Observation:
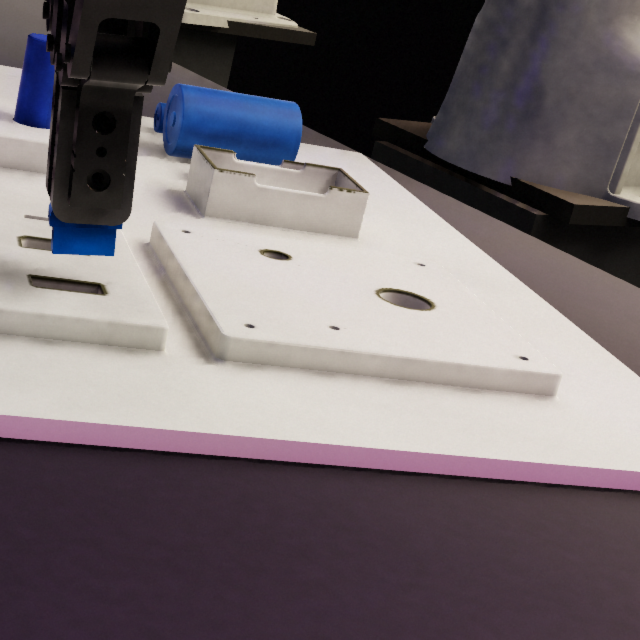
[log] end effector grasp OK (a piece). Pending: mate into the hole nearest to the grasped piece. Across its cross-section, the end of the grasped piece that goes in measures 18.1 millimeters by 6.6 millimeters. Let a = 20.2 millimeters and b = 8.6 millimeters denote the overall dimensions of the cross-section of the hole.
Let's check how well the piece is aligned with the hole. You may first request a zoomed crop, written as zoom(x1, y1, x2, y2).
zoom(0, 170, 160, 330)
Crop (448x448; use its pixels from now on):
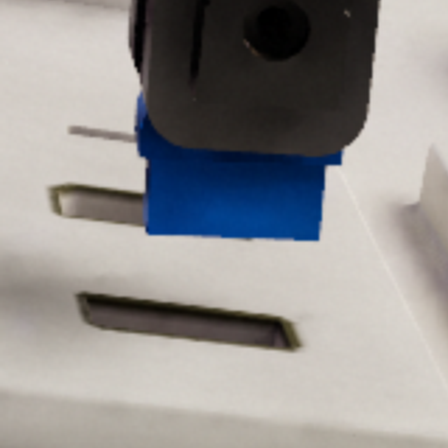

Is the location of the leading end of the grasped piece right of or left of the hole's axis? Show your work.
Leading end at [230, 228], hole at [188, 321]
Gap along the axis ≈ 9.7 mm
Pushed straight in, it lands at [214, 316]
Its miss has a component of 24.6 px right
Scale that way ≈ 9.81 px/mm
Offset = 24.6 / 9.81 = 2.5 mm
Final answer: Right

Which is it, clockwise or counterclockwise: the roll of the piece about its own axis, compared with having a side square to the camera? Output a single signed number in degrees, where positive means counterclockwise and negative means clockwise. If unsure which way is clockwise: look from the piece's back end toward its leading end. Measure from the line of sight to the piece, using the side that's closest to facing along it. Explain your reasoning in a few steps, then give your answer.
Across its leading end, its midline runs from [143, 224] to [317, 232]
Square to the camera, that would run from [142, 220] to [318, 236]
So it's rolled about 8° counterclockwise
Final answer: 8

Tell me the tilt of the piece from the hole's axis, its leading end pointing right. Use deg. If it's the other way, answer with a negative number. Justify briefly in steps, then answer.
Leading end at [230, 228]
10 mm back along its center line: [238, 136]
If it were straight, that would be at [247, 136]
The difference has a component of 9.3 px left
At about 9.91 px/mm, that's 9.3 / 9.91 = 0.9 mm
Its back end leans asin(0.9 / 10) = 5° that way, so its leading end points right
Final answer: 5

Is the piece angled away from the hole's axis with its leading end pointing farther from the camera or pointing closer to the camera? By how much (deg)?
Farther, 1°

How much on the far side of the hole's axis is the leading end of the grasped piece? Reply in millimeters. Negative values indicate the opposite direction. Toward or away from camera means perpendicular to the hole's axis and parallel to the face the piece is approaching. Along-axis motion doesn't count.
3.4

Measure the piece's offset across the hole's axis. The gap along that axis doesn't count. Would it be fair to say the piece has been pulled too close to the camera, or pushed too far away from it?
pushed

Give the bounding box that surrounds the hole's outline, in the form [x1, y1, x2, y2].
[85, 296, 292, 347]

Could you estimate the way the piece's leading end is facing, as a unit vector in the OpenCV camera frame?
[-0.14, 0.93, 0.34]

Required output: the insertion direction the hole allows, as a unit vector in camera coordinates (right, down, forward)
[-0.22, 0.93, 0.30]

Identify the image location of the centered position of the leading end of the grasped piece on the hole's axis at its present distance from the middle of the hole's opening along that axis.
[204, 233]
